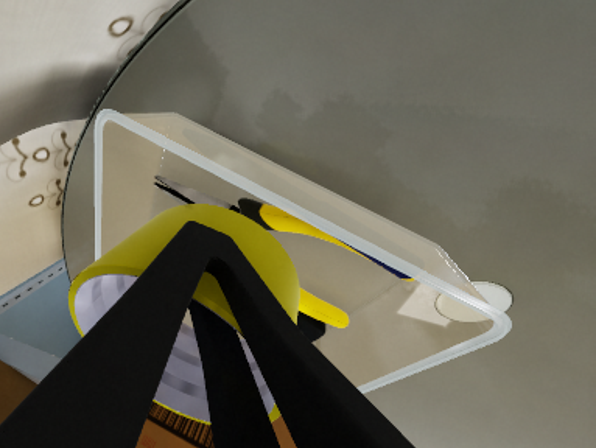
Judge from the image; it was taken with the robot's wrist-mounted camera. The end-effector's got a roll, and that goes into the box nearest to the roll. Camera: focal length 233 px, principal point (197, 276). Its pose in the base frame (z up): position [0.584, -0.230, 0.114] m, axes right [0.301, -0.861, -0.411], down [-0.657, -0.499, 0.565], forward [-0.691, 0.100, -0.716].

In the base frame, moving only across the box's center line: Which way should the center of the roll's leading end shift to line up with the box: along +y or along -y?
-y
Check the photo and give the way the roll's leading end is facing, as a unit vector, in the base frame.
[0.00, 0.02, -1.00]
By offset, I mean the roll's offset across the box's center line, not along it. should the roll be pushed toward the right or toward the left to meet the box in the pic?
toward the right
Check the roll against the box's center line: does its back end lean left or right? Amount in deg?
1° right
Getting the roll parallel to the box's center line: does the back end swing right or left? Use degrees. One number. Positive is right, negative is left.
-1
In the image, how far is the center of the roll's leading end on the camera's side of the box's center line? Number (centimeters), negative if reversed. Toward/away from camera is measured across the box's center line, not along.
0.07
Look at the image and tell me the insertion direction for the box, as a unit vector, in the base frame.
[0.00, 0.00, -1.00]
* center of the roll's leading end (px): (208, 286)
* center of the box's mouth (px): (229, 294)
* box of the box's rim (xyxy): [96, 111, 515, 411]
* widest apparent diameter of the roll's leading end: 173 px
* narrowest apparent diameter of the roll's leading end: 126 px
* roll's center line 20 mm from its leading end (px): (192, 313)
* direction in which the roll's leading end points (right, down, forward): [0.40, -0.58, 0.72]
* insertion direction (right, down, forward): [0.41, -0.56, 0.72]
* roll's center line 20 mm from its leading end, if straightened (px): (191, 312)
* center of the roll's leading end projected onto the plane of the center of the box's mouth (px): (210, 283)
